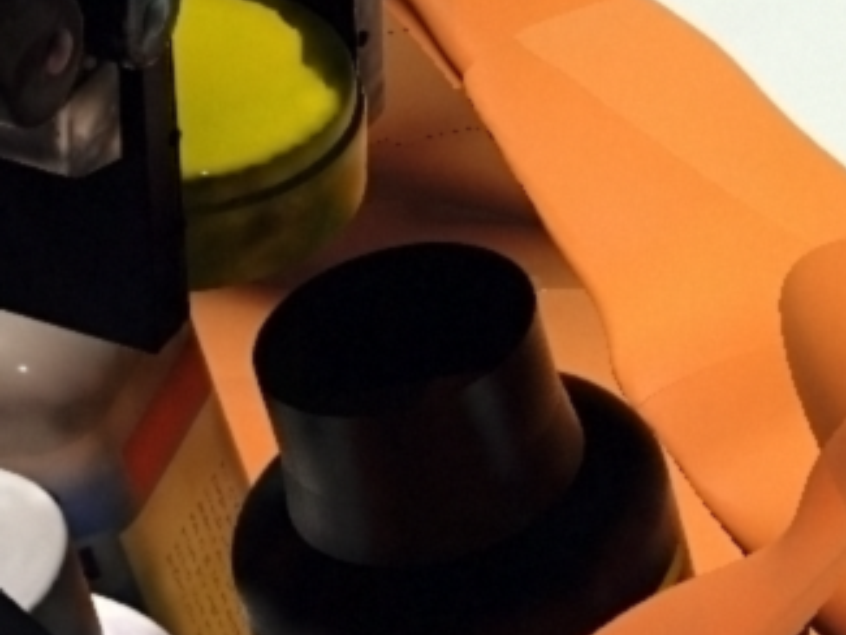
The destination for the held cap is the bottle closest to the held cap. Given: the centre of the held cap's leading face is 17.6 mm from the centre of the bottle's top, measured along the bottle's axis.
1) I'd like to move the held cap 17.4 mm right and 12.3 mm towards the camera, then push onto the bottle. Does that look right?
Not yet. Swing the held cap's top 10 degrees left and 3 degrees away from the camera, pivoting on its leading end. Then make that move, and slide it straight on.
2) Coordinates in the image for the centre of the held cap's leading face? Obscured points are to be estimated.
[180, 184]
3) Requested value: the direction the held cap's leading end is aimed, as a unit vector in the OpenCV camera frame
[0.00, 0.81, 0.58]
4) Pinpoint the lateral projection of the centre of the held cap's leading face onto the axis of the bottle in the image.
[355, 195]
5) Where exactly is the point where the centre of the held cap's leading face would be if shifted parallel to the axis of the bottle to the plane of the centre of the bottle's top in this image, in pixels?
[221, 314]
